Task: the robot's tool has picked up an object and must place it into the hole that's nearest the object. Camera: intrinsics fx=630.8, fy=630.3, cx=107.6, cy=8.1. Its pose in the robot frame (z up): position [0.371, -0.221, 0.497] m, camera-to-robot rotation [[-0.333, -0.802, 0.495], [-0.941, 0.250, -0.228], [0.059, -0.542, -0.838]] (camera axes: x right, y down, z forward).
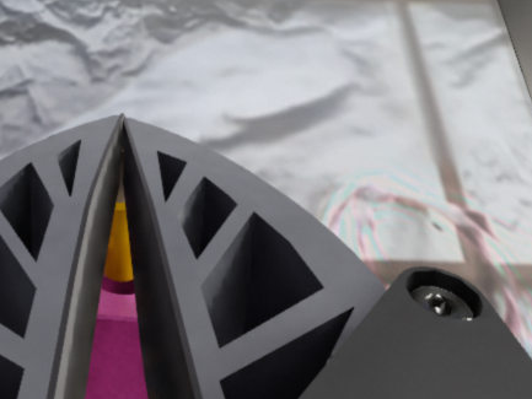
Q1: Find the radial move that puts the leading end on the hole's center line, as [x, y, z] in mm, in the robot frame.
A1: [-0.6, 0.8, 1.6]
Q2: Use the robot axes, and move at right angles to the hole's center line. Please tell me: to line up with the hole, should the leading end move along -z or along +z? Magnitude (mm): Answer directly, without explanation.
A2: 2 mm +z
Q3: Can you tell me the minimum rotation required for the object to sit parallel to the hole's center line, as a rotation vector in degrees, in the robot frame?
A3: [13, 18, -7]
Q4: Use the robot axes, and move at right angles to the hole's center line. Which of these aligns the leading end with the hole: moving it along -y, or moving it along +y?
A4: +y
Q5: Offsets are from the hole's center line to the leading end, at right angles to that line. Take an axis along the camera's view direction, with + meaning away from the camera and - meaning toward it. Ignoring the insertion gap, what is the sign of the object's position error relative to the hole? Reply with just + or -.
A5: +
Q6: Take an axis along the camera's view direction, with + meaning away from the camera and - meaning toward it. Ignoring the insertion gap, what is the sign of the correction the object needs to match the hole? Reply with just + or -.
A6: -
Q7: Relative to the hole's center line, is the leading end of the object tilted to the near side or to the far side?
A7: far side
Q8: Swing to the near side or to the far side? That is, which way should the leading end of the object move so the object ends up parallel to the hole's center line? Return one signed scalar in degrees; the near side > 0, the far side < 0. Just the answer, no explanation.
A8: 22
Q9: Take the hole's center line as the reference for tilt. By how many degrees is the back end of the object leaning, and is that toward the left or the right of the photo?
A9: 7°, toward the left.
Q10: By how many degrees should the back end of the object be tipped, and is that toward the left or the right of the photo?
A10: 7°, toward the right.
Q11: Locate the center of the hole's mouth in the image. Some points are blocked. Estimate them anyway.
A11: (118, 285)
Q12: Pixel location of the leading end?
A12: (122, 268)
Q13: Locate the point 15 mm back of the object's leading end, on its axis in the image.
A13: (120, 202)
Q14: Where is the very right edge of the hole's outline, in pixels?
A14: (141, 288)
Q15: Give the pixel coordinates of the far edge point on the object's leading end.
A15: (122, 254)
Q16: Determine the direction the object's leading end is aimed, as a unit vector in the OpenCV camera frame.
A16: [0.03, 0.95, 0.31]
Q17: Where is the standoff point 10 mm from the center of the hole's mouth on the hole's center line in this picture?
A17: (124, 232)
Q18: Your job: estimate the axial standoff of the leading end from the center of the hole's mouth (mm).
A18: 3
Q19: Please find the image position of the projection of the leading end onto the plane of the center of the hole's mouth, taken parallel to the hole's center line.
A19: (120, 282)
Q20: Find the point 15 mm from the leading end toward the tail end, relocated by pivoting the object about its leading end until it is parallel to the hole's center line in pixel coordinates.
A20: (131, 191)
